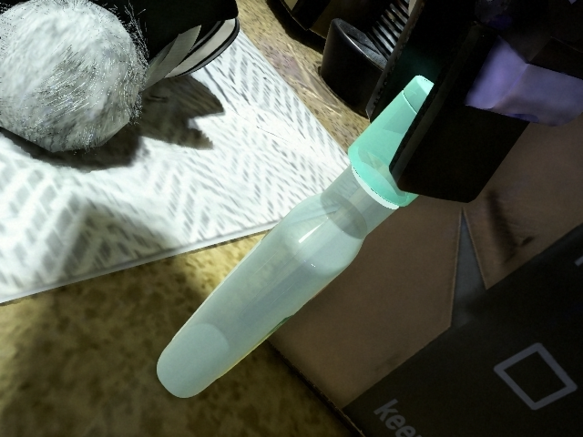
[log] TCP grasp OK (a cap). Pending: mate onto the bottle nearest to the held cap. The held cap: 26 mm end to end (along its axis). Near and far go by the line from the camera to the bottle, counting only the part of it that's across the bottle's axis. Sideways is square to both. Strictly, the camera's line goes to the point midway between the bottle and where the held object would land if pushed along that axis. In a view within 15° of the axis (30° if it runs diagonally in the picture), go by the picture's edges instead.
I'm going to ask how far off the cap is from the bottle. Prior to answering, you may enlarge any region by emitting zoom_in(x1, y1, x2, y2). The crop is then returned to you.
zoom_in(330, 130, 430, 230)
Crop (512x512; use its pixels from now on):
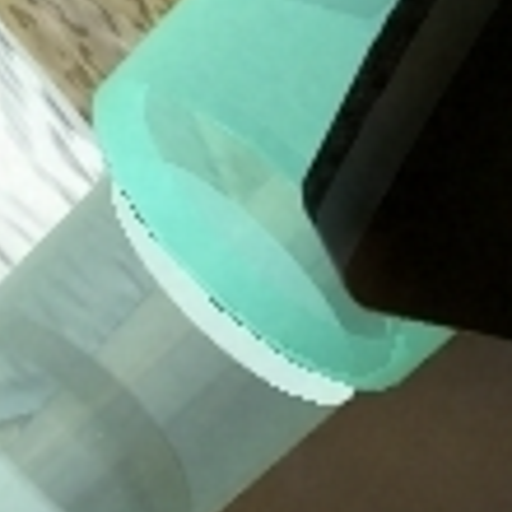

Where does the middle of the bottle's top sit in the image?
(235, 276)

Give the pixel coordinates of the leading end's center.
(248, 232)

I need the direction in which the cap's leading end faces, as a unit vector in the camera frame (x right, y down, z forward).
[-0.59, 0.62, 0.52]

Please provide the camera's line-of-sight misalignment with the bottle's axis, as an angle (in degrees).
70

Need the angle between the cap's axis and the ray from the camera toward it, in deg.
71

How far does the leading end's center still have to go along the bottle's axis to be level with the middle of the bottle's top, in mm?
1.5 mm

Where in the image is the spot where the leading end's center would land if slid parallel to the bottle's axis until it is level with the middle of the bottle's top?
(229, 251)

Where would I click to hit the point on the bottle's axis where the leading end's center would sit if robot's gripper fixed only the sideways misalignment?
(254, 257)
